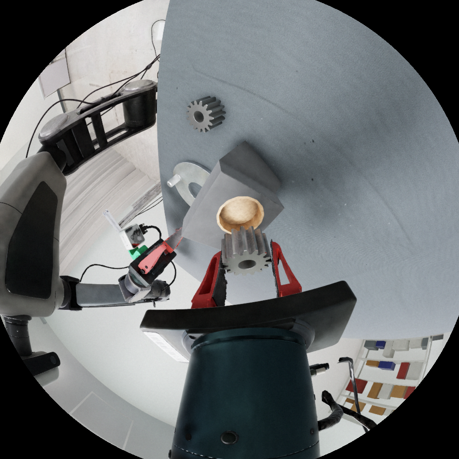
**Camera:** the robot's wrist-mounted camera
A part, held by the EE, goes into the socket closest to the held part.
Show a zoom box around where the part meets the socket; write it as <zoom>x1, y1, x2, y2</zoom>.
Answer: <zoom>190, 190, 300, 300</zoom>
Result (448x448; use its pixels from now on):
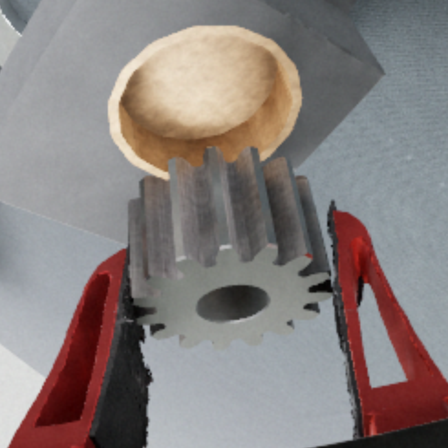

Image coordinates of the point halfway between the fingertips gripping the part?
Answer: (227, 248)

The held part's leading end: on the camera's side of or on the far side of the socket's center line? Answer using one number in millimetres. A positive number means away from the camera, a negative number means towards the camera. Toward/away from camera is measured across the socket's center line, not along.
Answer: 7.3

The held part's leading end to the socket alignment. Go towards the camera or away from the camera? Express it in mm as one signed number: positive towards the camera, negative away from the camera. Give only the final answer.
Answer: 7.3

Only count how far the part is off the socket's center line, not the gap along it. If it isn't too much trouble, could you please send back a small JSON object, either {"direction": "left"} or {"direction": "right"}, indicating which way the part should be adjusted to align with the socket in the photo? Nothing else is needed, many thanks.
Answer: {"direction": "right"}

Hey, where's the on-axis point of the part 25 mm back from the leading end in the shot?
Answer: (232, 302)

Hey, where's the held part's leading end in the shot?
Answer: (220, 208)

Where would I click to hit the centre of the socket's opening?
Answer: (206, 110)

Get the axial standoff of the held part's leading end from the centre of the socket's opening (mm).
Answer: 26.6 mm

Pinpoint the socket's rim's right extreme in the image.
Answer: (292, 88)

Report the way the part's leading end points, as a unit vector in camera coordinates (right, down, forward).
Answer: [-0.05, -0.74, 0.67]

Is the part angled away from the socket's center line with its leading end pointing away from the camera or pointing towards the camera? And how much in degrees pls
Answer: towards, 5°

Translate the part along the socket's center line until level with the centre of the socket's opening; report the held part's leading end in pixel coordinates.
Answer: (201, 134)
